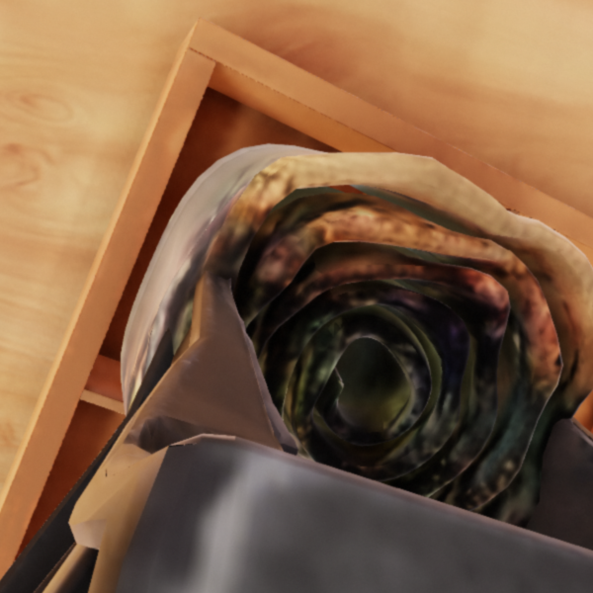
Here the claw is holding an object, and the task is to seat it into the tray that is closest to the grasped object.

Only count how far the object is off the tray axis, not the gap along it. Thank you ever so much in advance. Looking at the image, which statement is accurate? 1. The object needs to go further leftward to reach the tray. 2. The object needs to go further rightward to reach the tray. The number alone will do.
2

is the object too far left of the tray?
yes

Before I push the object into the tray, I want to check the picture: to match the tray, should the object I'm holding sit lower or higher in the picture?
higher

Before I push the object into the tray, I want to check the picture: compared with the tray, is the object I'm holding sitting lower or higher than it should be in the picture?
lower

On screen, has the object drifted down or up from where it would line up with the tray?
Down

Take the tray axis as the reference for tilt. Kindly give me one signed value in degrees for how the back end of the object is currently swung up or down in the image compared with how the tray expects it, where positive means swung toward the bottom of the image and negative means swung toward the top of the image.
+3.6°
